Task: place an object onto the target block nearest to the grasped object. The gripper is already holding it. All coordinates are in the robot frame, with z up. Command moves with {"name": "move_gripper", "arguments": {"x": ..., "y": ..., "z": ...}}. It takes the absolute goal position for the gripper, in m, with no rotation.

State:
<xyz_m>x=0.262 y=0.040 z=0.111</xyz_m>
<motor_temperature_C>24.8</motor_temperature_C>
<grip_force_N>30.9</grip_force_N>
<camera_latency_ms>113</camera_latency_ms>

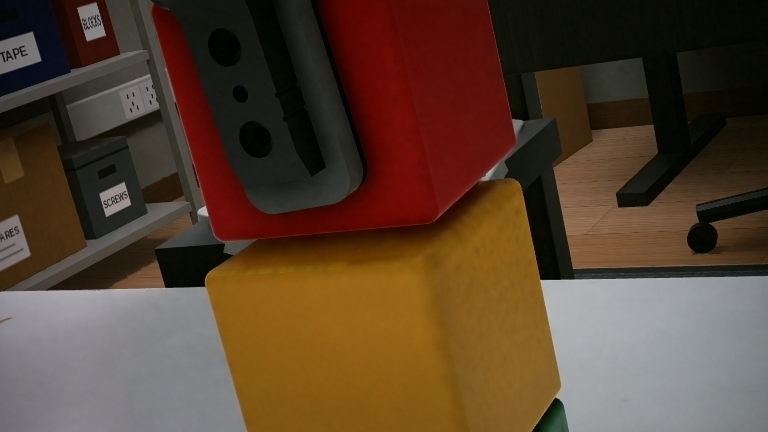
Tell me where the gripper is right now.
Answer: x=0.262 y=0.040 z=0.111
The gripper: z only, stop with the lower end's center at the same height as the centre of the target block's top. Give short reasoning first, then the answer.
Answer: Now at x=0.262 y=0.040 z=0.111
Move by x=0.000 y=0.000 z=-0.002
x: 0.262 + 0.000 = 0.262
y: 0.040 + 0.000 = 0.040
z: 0.111 - 0.002 = 0.109
Final answer: {"name": "move_gripper", "arguments": {"x": 0.262, "y": 0.040, "z": 0.109}}
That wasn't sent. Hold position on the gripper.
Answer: {"name": "move_gripper", "arguments": {"x": 0.262, "y": 0.040, "z": 0.111}}
